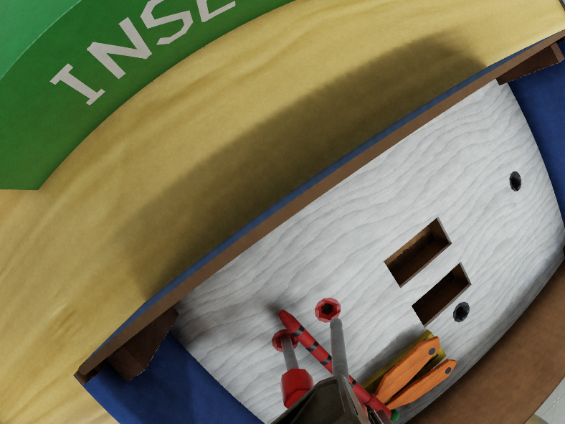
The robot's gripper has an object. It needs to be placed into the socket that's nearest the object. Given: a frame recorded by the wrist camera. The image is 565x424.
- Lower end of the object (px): (335, 319)
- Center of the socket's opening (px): (327, 310)
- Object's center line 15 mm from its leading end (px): (337, 345)
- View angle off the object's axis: 31°

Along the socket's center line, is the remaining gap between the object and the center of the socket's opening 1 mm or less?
No
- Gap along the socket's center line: 13.2 mm
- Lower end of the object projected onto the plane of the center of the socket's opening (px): (326, 305)
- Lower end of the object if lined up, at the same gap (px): (337, 324)

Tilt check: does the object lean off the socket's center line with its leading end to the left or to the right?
Right

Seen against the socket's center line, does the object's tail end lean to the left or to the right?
Left

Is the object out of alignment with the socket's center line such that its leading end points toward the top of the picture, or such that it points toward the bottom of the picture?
Up

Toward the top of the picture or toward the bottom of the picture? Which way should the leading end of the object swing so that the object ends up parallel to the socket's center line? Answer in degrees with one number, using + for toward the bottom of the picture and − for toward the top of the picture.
8
